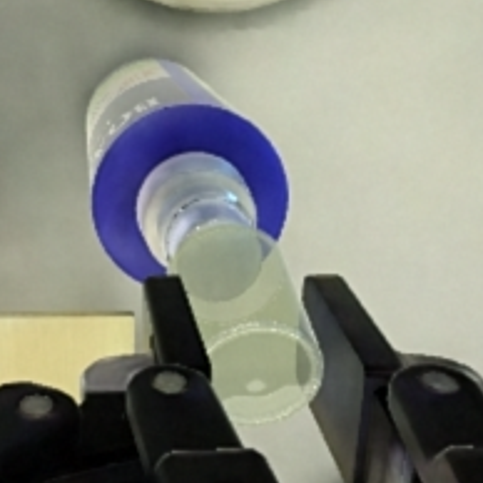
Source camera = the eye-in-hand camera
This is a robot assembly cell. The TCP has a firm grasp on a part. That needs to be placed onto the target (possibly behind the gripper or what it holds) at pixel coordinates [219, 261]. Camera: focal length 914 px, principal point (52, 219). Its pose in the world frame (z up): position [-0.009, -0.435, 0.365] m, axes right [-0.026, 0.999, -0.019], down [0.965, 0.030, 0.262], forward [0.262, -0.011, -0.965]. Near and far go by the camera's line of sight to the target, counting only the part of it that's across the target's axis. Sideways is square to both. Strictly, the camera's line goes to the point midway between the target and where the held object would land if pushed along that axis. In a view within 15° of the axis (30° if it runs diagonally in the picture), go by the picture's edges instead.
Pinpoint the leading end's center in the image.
(226, 276)
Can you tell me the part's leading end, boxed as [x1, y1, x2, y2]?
[166, 223, 286, 325]
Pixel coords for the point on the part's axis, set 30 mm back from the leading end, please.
(254, 370)
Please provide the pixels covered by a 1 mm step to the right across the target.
5.0
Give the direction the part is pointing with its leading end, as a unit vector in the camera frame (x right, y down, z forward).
[0.00, -0.48, 0.88]
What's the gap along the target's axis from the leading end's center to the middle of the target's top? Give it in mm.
3 mm
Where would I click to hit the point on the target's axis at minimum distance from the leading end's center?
(221, 266)
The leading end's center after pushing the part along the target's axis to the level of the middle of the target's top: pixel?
(223, 270)
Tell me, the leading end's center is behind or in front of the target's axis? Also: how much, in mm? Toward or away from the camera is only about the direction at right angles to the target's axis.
behind, 2 mm
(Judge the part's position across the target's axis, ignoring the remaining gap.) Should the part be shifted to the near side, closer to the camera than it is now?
Yes
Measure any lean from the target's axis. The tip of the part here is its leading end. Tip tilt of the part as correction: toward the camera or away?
As correction, the tip should be tilted 12.4° away from the camera.
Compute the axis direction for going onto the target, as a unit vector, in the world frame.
[0.00, 0.00, -1.00]
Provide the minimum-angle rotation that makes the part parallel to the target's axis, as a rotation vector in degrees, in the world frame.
[1, -14, 0]
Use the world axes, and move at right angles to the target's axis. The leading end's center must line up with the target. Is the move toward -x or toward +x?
-x
